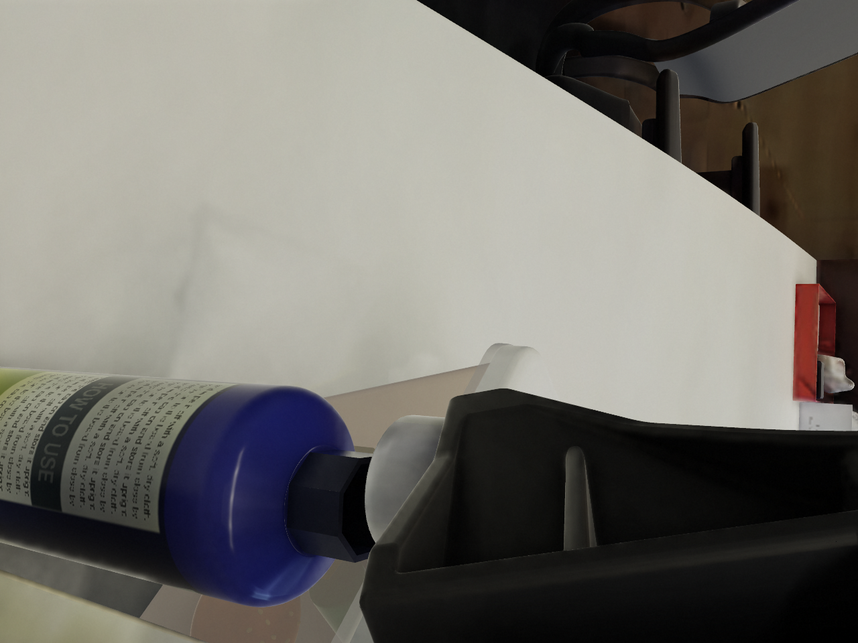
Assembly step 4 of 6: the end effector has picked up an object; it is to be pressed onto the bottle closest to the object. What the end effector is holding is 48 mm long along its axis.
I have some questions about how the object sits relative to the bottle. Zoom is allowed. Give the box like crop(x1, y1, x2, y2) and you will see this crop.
crop(160, 300, 480, 620)
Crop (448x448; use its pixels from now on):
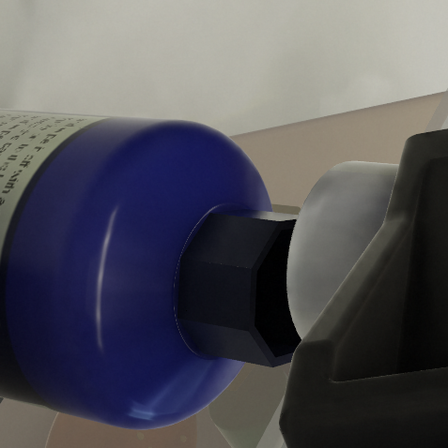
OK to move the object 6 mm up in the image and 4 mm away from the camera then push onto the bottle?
Not yet. That move goes the wrong way. Move the object 6 mm down in the image and 4 mm away from the camera. Then push it straight on.
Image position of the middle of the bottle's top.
(293, 291)
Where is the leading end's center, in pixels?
(342, 257)
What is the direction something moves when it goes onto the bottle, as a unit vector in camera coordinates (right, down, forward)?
[-0.85, -0.01, 0.53]
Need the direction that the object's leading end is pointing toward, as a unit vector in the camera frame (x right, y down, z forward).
[-0.85, -0.02, 0.52]
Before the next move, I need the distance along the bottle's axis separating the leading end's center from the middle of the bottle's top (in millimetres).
10 mm
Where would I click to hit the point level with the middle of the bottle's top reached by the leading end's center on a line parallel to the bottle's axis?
(286, 250)
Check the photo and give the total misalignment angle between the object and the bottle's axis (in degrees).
0 deg
